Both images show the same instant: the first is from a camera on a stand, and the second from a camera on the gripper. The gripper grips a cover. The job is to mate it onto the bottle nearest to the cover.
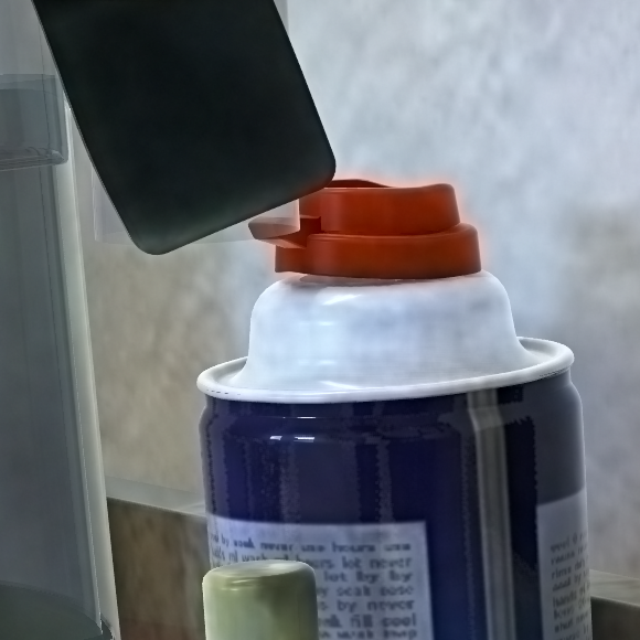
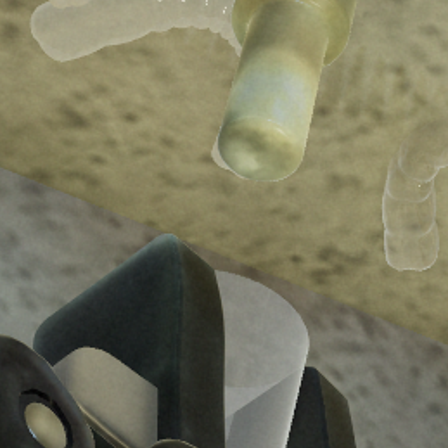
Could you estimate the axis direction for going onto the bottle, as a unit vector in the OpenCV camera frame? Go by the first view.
[0.06, 0.98, 0.20]
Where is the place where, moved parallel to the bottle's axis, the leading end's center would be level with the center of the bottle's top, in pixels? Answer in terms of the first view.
x=225, y=575
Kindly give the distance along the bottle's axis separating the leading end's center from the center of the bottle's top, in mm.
35.8 mm
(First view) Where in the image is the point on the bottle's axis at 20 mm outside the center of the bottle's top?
x=243, y=381
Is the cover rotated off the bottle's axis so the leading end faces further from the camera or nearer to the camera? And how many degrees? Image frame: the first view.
Further, 1 deg
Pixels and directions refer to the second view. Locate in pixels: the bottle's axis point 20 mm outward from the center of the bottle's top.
x=233, y=257
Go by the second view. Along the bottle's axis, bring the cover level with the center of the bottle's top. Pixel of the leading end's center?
x=267, y=131
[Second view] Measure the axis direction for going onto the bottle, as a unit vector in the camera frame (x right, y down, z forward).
[0.16, -0.74, 0.66]
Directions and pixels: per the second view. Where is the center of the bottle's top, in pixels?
x=258, y=153
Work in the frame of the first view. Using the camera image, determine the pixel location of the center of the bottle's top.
x=258, y=568
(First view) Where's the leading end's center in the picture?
x=197, y=234
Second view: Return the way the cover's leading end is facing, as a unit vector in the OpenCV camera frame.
[0.18, -0.74, 0.65]
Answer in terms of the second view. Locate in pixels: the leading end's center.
x=220, y=330
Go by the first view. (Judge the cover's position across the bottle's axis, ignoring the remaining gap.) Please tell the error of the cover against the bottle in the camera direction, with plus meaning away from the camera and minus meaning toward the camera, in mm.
-2.5 mm
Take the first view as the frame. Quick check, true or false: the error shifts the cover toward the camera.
True
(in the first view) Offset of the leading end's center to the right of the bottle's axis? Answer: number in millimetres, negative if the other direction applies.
-3.5
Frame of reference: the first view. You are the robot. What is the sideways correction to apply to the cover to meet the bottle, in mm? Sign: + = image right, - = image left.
+3.5 mm
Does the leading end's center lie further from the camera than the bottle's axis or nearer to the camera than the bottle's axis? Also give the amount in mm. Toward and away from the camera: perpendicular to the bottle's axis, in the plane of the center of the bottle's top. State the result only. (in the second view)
Nearer, 4.3 mm
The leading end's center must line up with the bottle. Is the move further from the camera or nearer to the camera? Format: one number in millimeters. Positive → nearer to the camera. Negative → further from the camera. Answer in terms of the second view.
-4.3
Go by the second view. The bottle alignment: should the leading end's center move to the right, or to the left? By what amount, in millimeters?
Left, 0.5 mm
